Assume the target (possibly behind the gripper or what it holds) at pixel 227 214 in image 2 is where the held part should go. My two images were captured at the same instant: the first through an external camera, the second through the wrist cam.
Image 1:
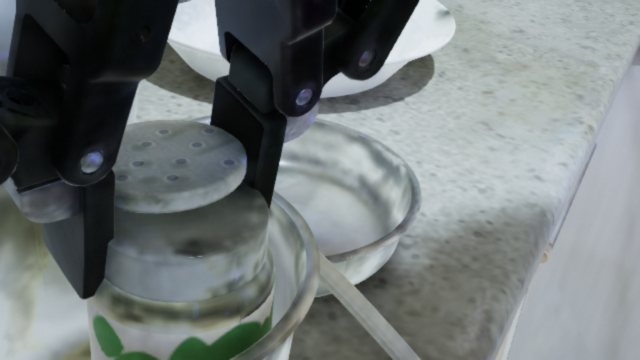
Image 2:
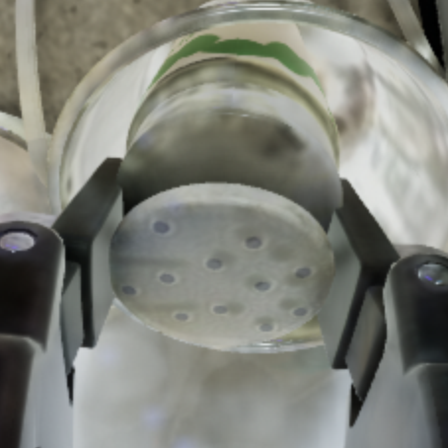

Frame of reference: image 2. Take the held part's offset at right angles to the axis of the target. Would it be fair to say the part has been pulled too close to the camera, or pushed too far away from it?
pushed
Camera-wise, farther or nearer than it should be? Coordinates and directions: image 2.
Farther
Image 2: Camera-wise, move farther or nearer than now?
Nearer
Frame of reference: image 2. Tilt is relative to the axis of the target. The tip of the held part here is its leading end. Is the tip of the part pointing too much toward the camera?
Yes
